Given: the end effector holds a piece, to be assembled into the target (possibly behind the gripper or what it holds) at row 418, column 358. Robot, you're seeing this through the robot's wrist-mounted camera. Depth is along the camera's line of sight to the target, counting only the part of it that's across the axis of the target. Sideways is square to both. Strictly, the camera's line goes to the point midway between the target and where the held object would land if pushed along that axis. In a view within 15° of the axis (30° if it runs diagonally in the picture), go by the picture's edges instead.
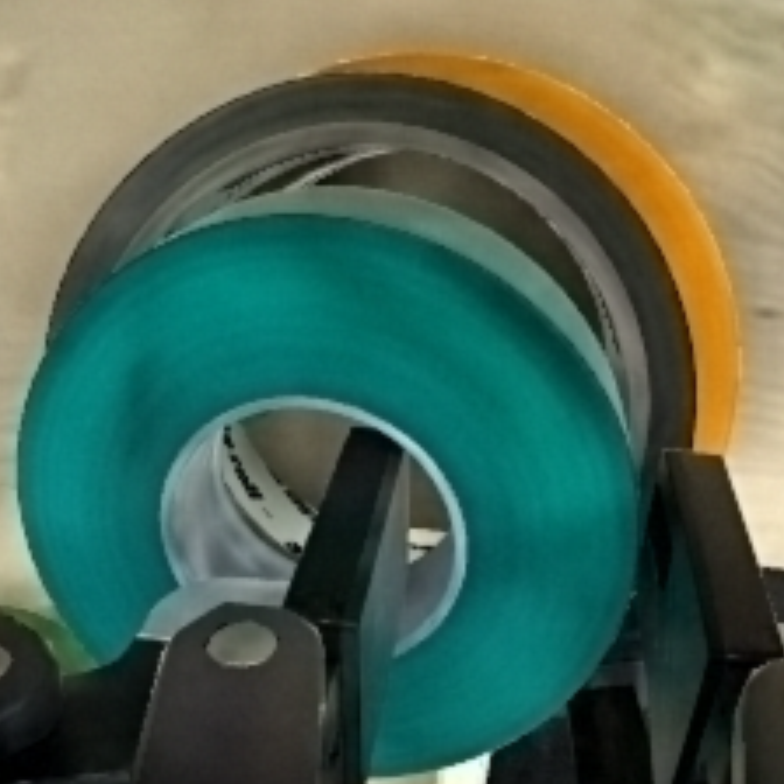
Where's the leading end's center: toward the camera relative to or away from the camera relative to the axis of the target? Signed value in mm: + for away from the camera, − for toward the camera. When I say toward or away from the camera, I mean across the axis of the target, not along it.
3.7
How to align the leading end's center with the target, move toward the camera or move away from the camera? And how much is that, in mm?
Toward, 3.7 mm
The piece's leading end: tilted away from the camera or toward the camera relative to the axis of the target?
Toward
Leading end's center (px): (341, 467)
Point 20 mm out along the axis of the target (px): (337, 460)
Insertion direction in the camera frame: [0.05, -0.40, 0.92]
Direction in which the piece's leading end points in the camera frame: [0.09, -0.52, 0.85]
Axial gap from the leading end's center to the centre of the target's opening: 10.8 mm
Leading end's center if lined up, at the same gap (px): (348, 439)
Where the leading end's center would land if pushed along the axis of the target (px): (353, 444)
